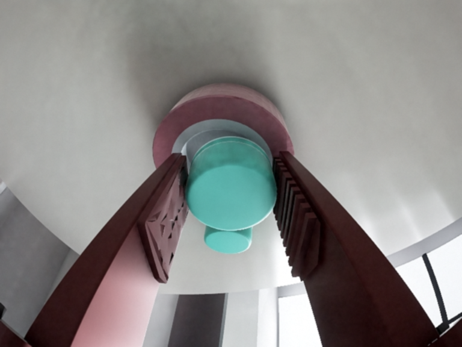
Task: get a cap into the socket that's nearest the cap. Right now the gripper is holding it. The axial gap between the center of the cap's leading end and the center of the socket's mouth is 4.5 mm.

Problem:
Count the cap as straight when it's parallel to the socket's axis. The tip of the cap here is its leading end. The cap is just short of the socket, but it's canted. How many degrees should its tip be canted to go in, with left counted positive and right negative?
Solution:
-4°
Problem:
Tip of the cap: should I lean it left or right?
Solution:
Right.
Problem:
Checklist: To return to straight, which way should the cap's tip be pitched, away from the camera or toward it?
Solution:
The tip should be pitched 7° toward the camera.
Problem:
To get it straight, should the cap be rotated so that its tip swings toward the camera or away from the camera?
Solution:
Toward the camera
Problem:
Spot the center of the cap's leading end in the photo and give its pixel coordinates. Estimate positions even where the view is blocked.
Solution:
(230, 174)
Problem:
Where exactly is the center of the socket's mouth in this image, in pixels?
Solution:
(220, 166)
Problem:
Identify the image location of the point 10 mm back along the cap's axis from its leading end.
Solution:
(231, 188)
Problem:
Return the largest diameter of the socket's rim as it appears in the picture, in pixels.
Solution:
84
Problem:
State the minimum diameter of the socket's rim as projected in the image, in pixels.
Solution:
67
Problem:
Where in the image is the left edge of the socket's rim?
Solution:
(180, 160)
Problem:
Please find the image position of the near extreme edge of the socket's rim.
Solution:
(226, 129)
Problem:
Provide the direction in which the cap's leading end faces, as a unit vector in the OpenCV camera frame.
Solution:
[-0.01, -0.55, 0.84]
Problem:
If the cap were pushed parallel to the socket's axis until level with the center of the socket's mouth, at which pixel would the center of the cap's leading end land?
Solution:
(231, 167)
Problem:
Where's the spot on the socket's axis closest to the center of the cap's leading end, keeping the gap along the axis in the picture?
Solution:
(219, 173)
